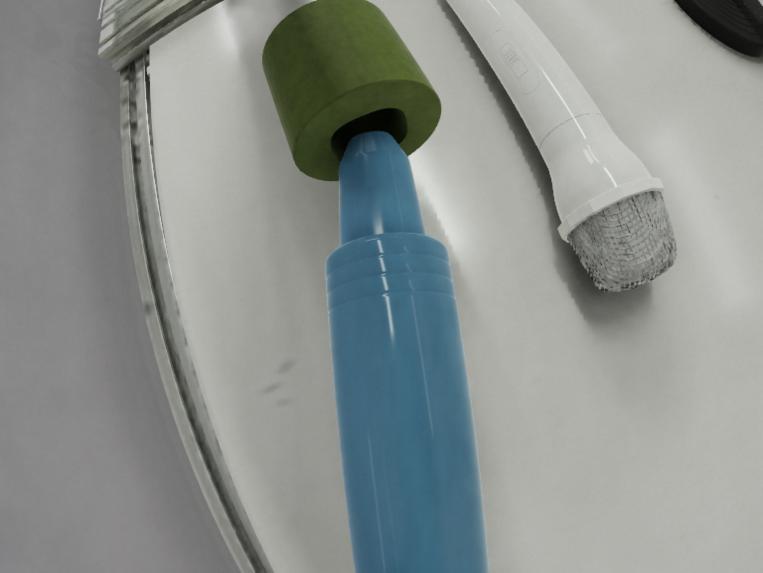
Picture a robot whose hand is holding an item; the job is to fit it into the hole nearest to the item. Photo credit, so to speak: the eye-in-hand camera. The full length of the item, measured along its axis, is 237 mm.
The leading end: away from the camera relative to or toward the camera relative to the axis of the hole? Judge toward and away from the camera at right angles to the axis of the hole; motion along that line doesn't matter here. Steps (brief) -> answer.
Leading end at (372, 147), hole at (370, 137)
Gap along the axis ≈ 2.1 mm
Pushed straight in, it lands at (370, 142)
Its miss has a component of 4.3 px away from the camera
Scale that way ≈ 1.74 px/mm
Offset = 4.3 / 1.74 = 2.5 mm
Answer: Away

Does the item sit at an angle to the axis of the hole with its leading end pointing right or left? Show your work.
Leading end at (372, 147)
50 mm back along its center line: (392, 310)
If it were straight, that would be at (440, 301)
The difference has a component of 47.3 px left
At about 3.87 px/mm, that's 47.3 / 3.87 = 12.2 mm
Its tail end leans asin(12.2 / 50) = 14° that way, so its leading end points right
Answer: Right

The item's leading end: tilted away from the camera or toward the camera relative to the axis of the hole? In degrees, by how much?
7° away

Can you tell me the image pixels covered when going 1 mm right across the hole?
3.4

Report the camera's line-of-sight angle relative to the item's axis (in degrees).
54

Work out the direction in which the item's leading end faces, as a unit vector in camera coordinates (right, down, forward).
[-0.11, -0.96, 0.28]

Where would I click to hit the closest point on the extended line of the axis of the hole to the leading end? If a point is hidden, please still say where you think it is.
(372, 142)

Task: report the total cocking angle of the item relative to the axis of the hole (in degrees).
16

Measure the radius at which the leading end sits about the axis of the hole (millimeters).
2.5
